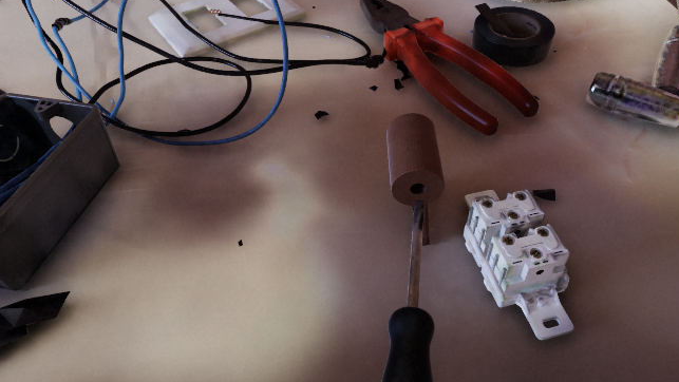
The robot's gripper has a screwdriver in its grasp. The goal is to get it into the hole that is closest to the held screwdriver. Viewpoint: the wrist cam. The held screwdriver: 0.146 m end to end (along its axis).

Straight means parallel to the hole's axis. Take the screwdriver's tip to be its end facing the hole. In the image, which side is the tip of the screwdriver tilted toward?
Right
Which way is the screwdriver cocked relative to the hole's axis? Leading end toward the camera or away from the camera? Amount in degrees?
3 deg away
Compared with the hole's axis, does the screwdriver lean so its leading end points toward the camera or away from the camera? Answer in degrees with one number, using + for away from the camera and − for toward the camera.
3
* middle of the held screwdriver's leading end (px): [419, 200]
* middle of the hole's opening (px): [417, 188]
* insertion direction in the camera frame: [-0.03, -0.72, 0.69]
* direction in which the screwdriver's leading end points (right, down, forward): [0.11, -0.69, 0.71]
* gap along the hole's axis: 8 mm
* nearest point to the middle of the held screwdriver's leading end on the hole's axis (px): [419, 201]
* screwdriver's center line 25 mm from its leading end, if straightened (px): [424, 242]
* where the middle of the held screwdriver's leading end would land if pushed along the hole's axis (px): [418, 188]
